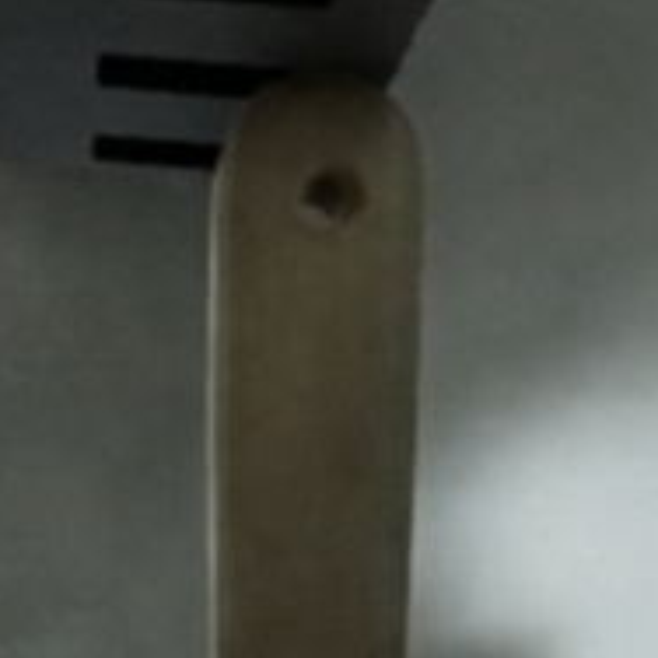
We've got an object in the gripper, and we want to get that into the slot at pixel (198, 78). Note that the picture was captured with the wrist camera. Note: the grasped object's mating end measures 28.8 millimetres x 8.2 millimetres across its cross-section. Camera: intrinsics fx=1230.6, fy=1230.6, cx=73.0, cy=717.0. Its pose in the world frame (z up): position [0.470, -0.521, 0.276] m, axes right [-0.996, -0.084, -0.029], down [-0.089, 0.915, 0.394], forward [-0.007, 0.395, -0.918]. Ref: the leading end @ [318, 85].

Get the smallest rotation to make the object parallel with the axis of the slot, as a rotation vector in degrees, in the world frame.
[-2, 1, -3]

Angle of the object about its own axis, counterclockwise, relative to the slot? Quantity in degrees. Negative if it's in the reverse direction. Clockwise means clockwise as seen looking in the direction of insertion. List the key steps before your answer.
Across its leading end, its midline runs from [269, 83] to [368, 87]
Matched to the slot, that would run from [269, 83] to [368, 86]
So it's rolled about 1° clockwise
=> -1

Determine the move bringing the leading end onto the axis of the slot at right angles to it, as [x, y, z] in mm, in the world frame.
[16.9, 1.4, -2.7]

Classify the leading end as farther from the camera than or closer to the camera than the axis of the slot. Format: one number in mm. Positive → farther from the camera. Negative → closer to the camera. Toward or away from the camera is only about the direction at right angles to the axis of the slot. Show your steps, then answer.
Leading end at [318, 85], slot at [198, 78]
Gap along the axis ≈ 1.1 mm
Pushed straight in, it lands at [319, 77]
Its miss has a component of 3.9 px closer to the camera
Scale that way ≈ 3.8 px/mm
Offset = 3.9 / 3.8 = 1.0 mm
=> -1.0

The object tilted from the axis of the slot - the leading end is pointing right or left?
left

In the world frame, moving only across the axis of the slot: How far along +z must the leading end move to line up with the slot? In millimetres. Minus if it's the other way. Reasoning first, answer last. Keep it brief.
Move right ≈ -17.1 mm, along [-0.99, -0.05, 0.10]
Move farther from the camera ≈ 1.0 mm, along [-0.12, 0.41, -0.91]
z: -17.1 × 0.1 + 1.0 × -0.91 = -2.6 mm
=> -2.6

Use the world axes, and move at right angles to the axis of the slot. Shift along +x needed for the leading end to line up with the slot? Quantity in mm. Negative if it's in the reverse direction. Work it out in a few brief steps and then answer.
Move right ≈ -17.1 mm, along [-0.99, -0.05, 0.10]
Move farther from the camera ≈ 1.0 mm, along [-0.12, 0.41, -0.91]
x: -17.1 × -0.99 + 1.0 × -0.12 = 16.8 mm
=> +16.8
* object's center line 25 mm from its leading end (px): [315, 258]
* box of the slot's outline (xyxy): [94, 52, 307, 103]
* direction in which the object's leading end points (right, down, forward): [0.03, -1.00, 0.05]
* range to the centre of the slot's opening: 20.0 cm
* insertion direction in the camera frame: [0.08, -1.00, 0.02]
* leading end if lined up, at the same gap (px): [197, 86]
